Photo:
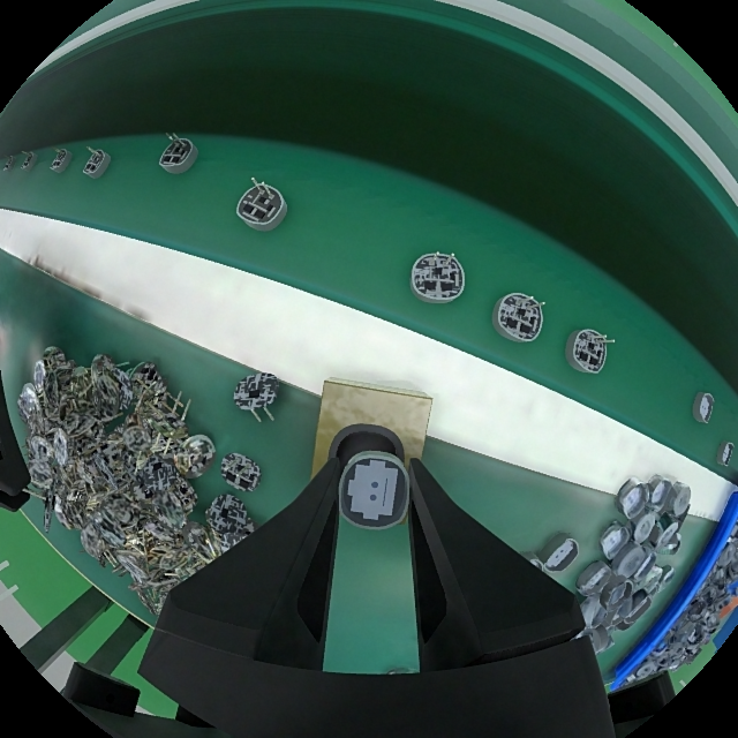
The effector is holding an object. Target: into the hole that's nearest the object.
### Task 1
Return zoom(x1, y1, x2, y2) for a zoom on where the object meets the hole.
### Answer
zoom(290, 380, 460, 550)
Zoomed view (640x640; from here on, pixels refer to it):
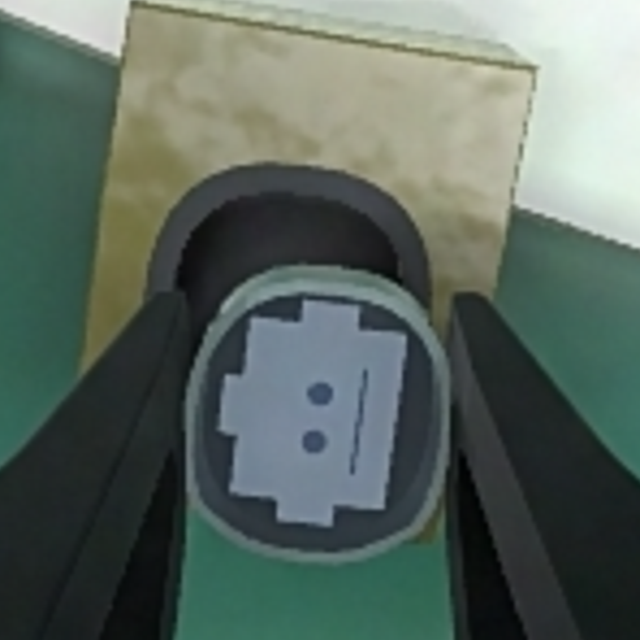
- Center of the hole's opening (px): (285, 320)
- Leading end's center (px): (317, 400)
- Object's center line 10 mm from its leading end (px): (317, 428)
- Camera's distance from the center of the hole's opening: 14.5 cm
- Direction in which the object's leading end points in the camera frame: [0.02, 0.10, 0.99]
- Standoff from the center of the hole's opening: 24.1 mm
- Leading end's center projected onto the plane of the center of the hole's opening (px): (316, 320)
